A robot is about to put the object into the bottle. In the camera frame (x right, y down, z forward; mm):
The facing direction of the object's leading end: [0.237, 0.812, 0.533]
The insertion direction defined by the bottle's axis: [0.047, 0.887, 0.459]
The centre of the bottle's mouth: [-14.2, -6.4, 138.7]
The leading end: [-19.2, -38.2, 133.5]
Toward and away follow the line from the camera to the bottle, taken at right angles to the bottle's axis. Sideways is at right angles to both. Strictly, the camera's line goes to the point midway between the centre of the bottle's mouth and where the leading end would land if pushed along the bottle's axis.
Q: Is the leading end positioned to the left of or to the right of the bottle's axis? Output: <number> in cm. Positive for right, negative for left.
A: -0.2
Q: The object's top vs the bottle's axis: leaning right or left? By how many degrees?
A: 12° left
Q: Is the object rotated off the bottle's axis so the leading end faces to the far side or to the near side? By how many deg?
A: 4° to the far side
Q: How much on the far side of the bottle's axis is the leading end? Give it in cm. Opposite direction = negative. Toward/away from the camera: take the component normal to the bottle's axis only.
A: 1.0
